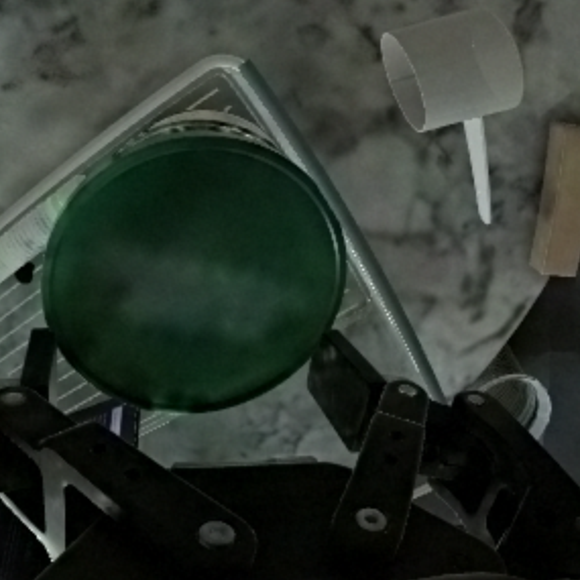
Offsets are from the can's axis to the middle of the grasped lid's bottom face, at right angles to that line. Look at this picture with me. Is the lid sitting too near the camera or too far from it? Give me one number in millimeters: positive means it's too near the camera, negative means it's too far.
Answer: +2 mm

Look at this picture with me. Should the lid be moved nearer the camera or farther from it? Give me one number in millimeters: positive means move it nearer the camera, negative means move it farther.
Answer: -2 mm

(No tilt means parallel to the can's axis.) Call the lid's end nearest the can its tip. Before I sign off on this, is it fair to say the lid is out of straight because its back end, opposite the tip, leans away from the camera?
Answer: Yes

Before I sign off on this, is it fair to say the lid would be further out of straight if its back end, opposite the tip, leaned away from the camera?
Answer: Yes

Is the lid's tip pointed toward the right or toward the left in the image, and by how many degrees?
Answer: Toward the left, 13°

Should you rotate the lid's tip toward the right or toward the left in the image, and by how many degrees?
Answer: Toward the right, 13°
